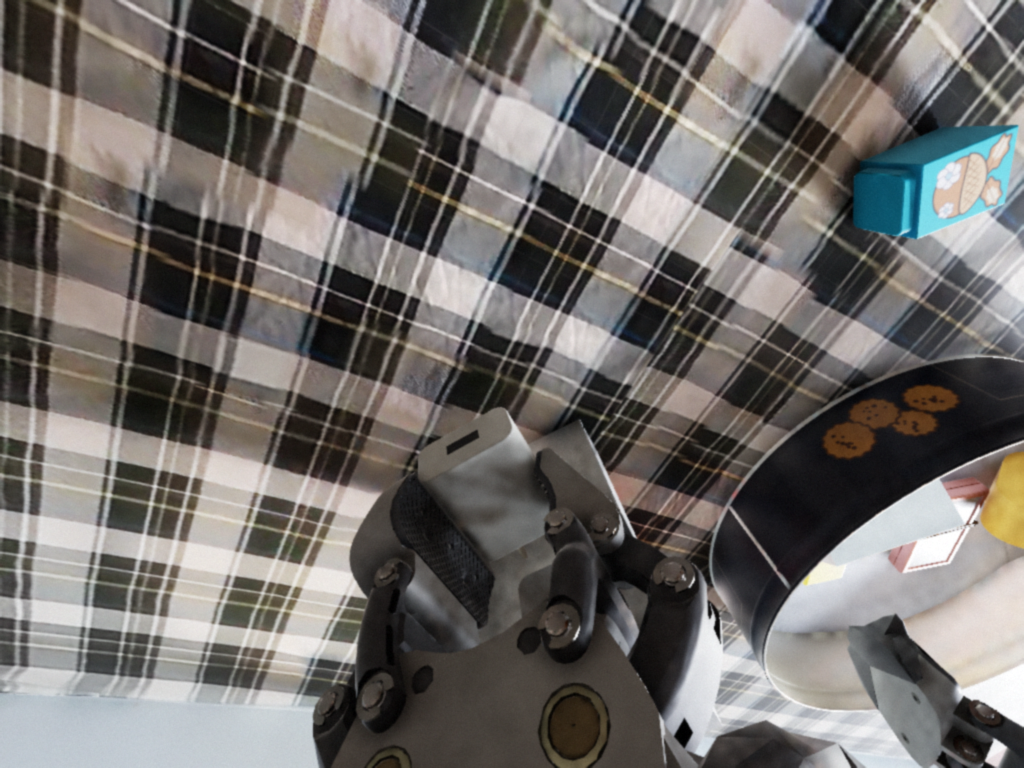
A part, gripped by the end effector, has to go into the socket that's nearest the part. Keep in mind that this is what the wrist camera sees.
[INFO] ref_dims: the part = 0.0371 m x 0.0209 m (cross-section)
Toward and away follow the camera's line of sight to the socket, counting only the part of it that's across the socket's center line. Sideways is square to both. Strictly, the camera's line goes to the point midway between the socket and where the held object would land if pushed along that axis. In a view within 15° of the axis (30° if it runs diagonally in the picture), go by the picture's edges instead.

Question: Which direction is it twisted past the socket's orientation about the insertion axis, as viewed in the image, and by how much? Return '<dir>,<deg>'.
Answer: counterclockwise,5
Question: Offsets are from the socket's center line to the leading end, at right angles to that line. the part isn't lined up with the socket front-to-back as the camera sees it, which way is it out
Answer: back, away from the camera
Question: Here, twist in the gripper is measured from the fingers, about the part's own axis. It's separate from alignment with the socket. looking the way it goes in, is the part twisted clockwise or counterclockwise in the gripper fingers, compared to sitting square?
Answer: counterclockwise
